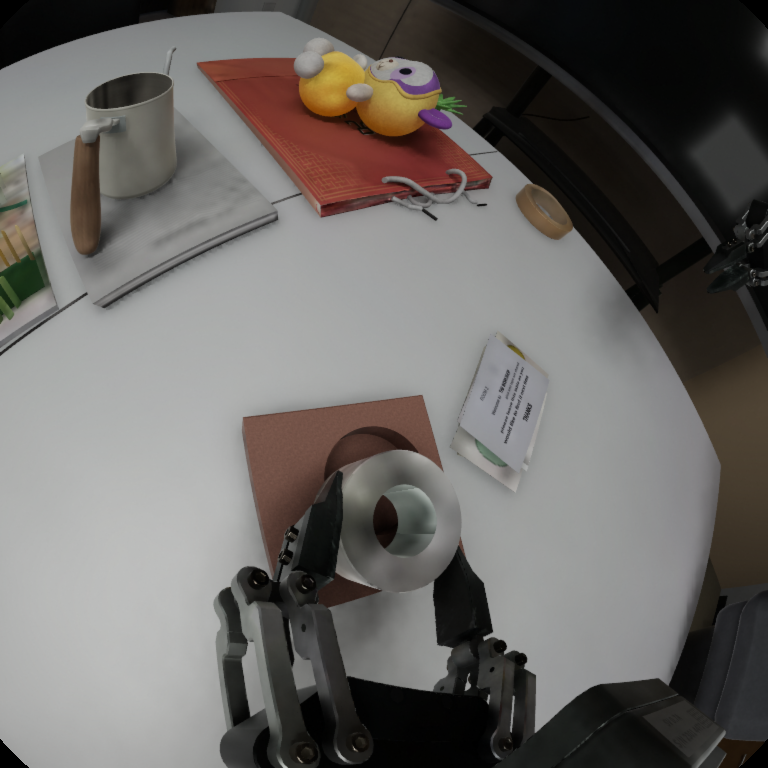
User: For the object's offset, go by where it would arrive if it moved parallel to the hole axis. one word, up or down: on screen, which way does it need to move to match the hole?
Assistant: up
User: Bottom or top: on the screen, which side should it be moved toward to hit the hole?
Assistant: top
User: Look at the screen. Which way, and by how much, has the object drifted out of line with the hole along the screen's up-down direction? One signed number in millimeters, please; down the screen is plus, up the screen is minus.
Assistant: +22.0 mm
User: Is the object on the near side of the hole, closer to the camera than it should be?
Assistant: Yes
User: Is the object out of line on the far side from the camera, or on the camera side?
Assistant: On the camera side, 18.9 mm.
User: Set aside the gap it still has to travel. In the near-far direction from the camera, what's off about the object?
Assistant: It's too near the camera.
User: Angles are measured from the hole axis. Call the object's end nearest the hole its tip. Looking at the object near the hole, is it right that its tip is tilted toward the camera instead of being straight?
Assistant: Yes
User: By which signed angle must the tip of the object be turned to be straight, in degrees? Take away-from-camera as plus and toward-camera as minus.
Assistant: +6.8°
